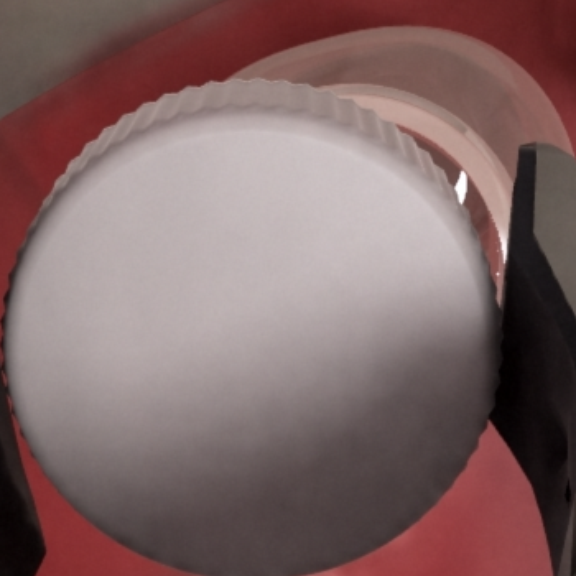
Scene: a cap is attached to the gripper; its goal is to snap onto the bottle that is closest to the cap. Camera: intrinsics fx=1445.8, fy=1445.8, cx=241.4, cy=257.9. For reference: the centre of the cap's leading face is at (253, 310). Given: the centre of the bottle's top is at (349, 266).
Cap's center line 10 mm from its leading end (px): (250, 346)
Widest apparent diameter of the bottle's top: 346 px
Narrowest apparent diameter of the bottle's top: 336 px
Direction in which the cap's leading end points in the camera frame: [0.03, -0.26, 0.97]

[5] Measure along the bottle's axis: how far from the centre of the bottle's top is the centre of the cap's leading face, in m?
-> Can't tell exactly when looking along the axis: roughly 0.035 to 0.053 m. A side view would help.
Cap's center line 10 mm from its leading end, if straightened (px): (239, 330)
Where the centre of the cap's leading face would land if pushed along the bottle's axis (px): (296, 250)

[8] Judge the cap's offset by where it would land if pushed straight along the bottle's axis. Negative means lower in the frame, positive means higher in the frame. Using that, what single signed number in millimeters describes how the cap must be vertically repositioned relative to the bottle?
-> -2 mm

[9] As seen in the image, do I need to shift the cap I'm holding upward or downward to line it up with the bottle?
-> downward

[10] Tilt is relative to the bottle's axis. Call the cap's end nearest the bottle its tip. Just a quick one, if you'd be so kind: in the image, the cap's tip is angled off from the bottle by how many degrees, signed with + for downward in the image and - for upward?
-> -8°

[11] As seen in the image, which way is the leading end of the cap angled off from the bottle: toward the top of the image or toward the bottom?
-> top

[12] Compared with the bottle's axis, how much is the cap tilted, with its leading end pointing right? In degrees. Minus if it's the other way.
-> -5
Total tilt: 10°
